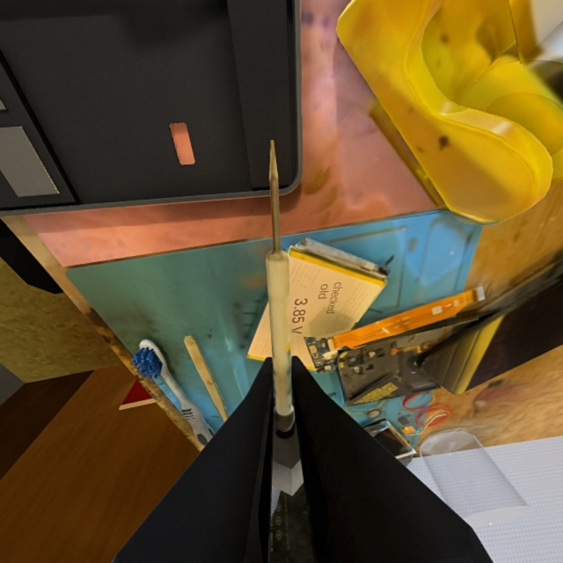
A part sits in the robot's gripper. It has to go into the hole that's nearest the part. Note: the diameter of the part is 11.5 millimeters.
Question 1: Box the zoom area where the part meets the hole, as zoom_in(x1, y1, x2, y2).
zoom_in(180, 360, 360, 540)
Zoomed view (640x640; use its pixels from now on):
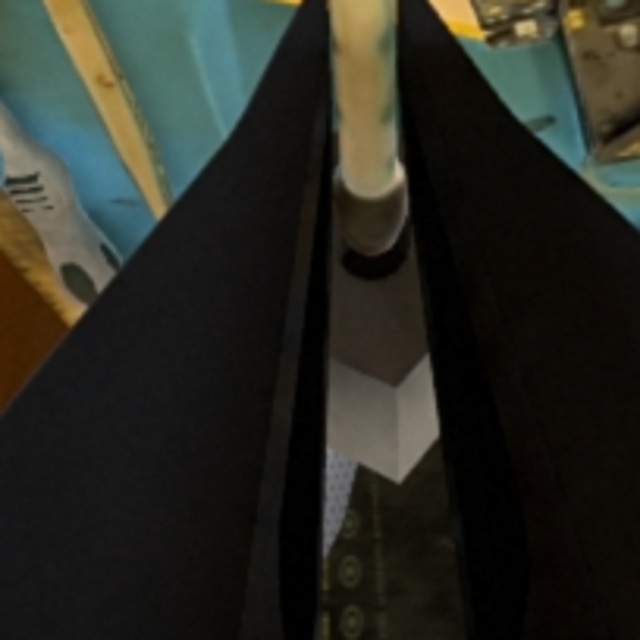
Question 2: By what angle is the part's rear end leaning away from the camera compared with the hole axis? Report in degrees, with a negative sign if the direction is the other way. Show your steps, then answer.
If it were straight, the part would be seen about 25° from end-on
It's seen about 30° from end-on
Its rear end leans 30 - 25 = 5° away from the camera, so its leading end points toward the camera
Answer: +5
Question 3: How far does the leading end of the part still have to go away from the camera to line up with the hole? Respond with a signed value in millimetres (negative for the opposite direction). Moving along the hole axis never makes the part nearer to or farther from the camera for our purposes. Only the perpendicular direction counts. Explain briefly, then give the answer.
Leading end at (371, 223), hole at (371, 233)
Gap along the axis ≈ 25.6 mm
Pushed straight in, it lands at (375, 299)
Its miss has a component of 66.5 px toward the camera
Scale that way ≈ 6.33 px/mm
Offset = 66.5 / 6.33 = 10.5 mm
Answer: +10.5
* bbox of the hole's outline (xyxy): [330, 190, 412, 280]
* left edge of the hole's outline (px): (330, 236)
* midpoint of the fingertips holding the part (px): (362, 21)
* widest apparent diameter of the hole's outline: 91 px
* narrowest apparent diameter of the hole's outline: 81 px
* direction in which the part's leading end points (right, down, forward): [0.03, 0.90, 0.43]
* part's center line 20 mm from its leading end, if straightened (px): (367, 151)
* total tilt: 4 degrees
